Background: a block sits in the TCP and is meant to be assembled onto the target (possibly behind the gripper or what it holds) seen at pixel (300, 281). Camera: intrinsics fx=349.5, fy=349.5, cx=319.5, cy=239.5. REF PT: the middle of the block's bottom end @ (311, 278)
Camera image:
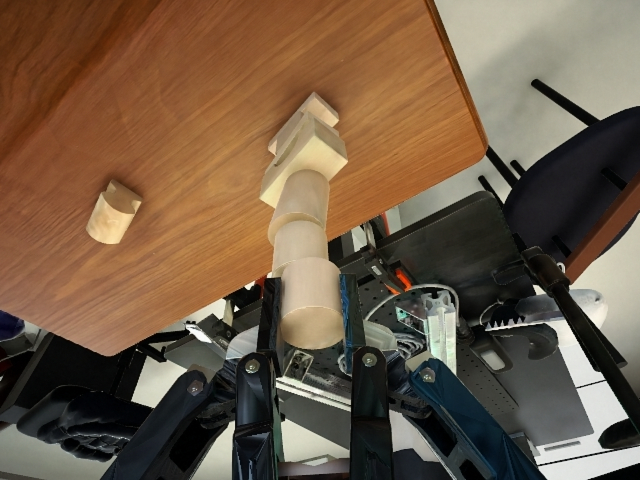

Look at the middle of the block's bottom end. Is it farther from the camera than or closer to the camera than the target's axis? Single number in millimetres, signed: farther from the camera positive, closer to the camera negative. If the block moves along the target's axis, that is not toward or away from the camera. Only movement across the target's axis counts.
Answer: -3.5
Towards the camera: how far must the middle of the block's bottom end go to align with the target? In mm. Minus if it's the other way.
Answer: -3.5
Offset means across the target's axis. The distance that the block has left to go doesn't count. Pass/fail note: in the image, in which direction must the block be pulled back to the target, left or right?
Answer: Left
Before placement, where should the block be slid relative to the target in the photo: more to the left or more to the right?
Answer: It should be slid more to the left.
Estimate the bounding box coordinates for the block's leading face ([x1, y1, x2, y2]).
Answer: [281, 256, 341, 299]
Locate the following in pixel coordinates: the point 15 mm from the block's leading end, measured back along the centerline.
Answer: (312, 302)
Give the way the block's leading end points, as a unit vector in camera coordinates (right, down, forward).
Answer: [-0.03, -0.63, 0.78]
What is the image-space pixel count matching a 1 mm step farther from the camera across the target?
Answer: 1.4
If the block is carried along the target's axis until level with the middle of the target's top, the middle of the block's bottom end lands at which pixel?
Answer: (311, 276)
